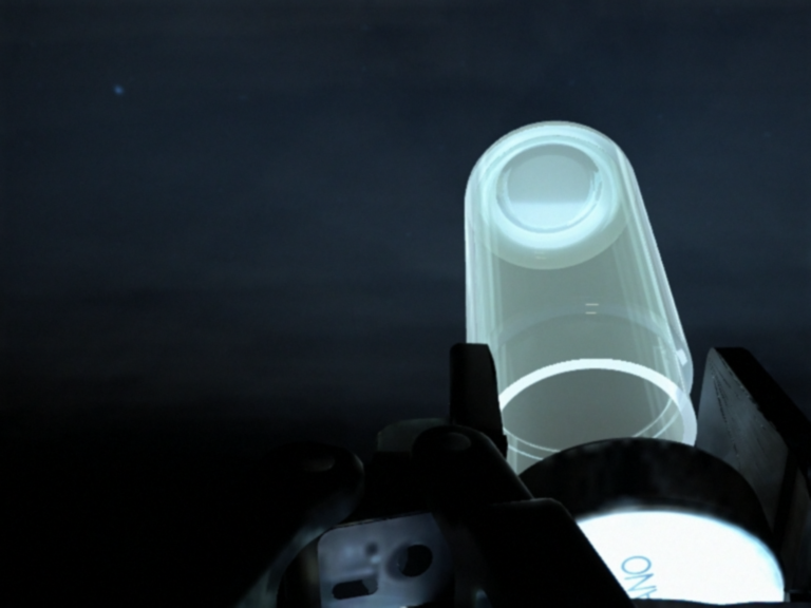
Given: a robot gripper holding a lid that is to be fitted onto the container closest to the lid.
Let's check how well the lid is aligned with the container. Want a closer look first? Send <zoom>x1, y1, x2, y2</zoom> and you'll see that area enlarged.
<zoom>370, 168, 810, 608</zoom>
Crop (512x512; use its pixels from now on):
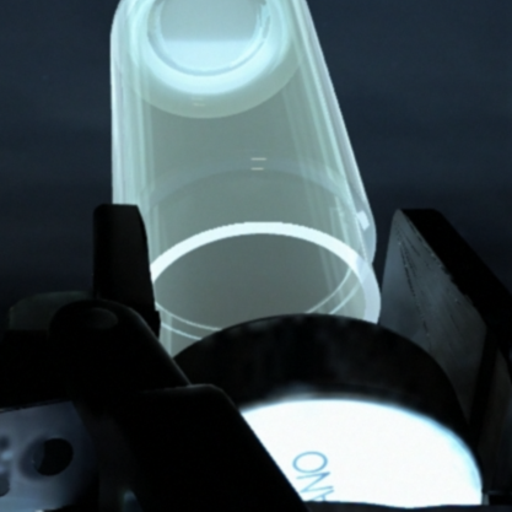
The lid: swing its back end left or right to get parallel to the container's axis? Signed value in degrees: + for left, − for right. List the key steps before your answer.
Leading end at (290, 429)
10 mm back along its center line: (303, 489)
If it were straight, that would be at (301, 492)
The difference has a component of 2.3 px right
At about 7.88 px/mm, that's 2.3 / 7.88 = 0.3 mm
Its back end leans asin(0.3 / 10) = 2° that way, so its leading end points left
Answer: 2
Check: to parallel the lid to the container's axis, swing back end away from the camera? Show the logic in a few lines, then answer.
If it were straight, the lid would be seen about 52° from end-on
It's seen about 50° from end-on
Its back end leans 52 - 50 = 2° towards the camera, so its leading end points away from the camera
Answer: Yes
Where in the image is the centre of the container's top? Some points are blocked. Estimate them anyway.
(252, 315)
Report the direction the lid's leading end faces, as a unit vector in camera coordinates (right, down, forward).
[0.03, -0.57, 0.82]
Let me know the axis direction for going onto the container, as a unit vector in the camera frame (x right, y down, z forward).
[0.05, -0.61, 0.79]
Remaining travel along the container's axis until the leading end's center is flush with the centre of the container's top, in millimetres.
21.9 mm
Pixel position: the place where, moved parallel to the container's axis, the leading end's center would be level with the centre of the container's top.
(271, 313)
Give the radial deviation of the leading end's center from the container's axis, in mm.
2.9 mm
